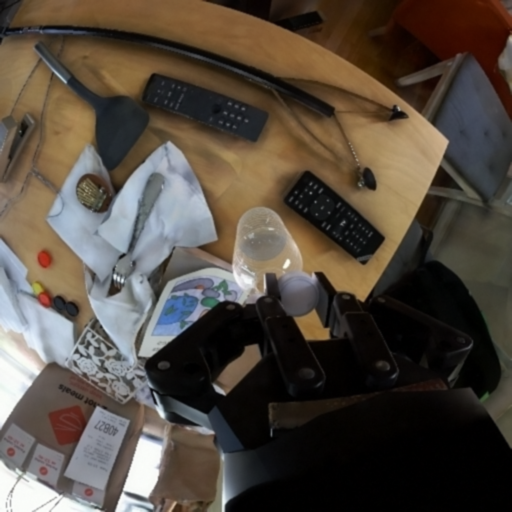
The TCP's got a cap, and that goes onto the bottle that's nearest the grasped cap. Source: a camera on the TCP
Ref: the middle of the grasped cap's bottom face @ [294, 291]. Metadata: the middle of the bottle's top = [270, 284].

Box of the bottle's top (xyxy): [252, 267, 289, 300]
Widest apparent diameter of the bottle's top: 37 px
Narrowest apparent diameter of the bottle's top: 33 px
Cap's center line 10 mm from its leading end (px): [297, 296]
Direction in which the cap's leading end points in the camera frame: [-0.03, -0.20, 0.98]
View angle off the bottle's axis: 26°
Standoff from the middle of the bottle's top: 27.7 mm
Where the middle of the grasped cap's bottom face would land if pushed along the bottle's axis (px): [288, 274]
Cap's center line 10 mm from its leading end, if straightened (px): [297, 299]
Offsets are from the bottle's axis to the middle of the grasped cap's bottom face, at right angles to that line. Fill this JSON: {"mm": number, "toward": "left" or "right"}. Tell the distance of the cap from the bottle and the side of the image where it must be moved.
{"mm": 14.6, "toward": "left"}
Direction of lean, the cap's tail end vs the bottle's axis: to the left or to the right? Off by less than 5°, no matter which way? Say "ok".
ok
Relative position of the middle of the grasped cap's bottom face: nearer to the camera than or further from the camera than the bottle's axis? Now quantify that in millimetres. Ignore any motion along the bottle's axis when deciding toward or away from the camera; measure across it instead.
Nearer, 4.1 mm
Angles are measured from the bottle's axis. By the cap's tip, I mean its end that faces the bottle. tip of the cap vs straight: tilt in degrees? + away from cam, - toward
+8°
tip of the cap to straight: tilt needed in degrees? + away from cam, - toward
-8°
